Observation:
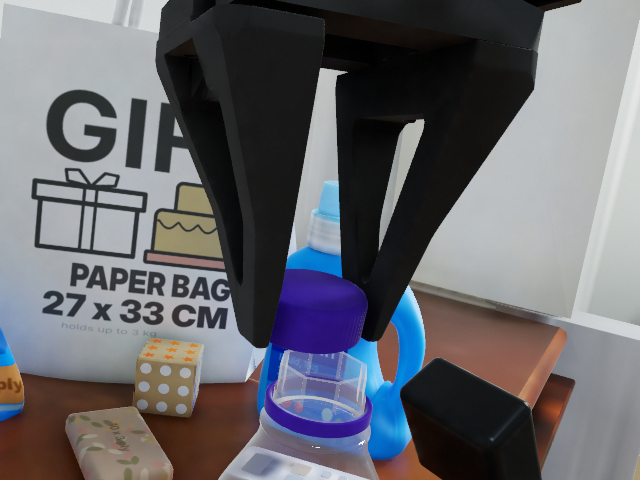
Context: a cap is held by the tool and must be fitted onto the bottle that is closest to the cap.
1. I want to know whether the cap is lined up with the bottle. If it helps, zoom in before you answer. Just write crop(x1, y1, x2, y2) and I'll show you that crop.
crop(170, 210, 400, 440)
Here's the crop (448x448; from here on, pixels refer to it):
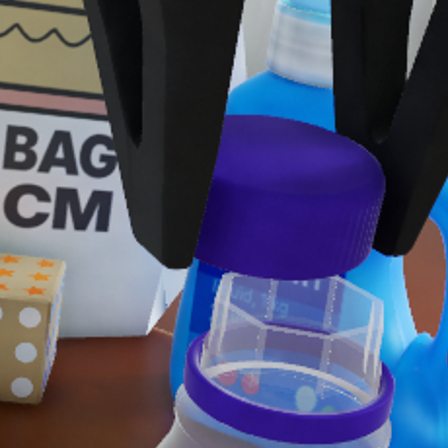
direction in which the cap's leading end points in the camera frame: [-0.16, 0.94, 0.30]
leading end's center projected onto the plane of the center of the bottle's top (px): (255, 288)
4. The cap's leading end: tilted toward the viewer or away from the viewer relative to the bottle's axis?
away
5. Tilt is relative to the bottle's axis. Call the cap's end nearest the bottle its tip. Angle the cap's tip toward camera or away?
toward
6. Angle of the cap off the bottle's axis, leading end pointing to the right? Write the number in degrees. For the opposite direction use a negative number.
-1
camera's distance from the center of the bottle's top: 17.2 cm
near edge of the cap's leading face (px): (254, 278)
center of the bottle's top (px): (301, 299)
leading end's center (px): (264, 228)
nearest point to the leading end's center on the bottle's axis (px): (310, 239)
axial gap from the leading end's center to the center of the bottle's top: 9 mm
